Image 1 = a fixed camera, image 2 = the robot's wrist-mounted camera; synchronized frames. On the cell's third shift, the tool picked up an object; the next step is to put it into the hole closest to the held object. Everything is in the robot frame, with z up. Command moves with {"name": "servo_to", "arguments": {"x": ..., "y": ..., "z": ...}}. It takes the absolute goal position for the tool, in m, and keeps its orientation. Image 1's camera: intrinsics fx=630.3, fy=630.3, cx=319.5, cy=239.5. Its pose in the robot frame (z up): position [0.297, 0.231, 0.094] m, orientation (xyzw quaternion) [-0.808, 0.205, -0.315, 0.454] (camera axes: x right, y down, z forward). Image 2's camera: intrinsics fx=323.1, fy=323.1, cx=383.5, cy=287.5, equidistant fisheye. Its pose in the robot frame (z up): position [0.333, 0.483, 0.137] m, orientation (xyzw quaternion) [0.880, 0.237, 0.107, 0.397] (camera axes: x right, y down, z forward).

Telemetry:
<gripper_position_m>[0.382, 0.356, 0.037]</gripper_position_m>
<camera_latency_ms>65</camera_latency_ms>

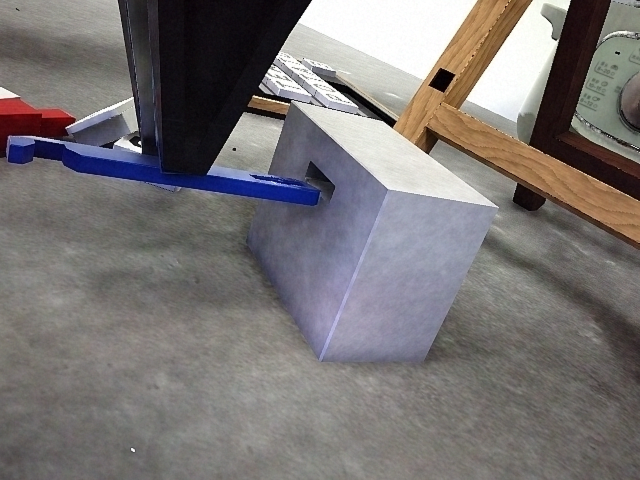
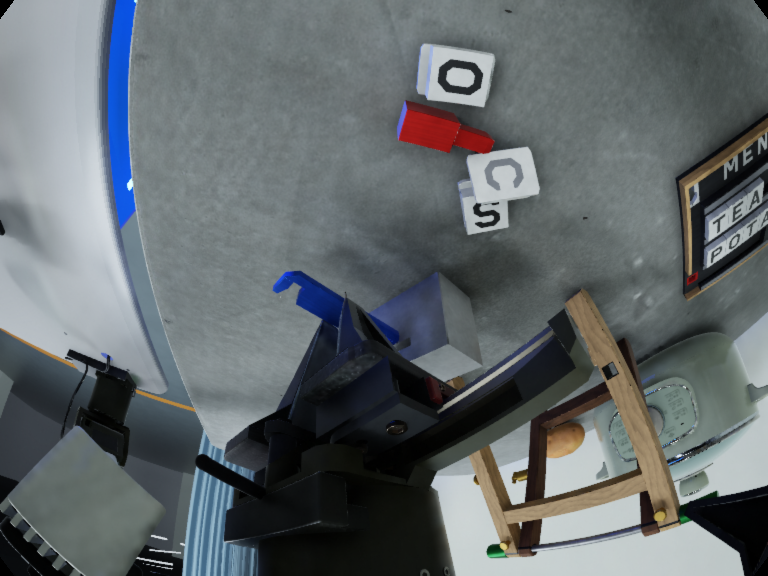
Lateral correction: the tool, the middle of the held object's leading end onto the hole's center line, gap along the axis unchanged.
{"name": "servo_to", "arguments": {"x": 0.383, "y": 0.359, "z": 0.040}}

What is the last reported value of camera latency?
65 ms
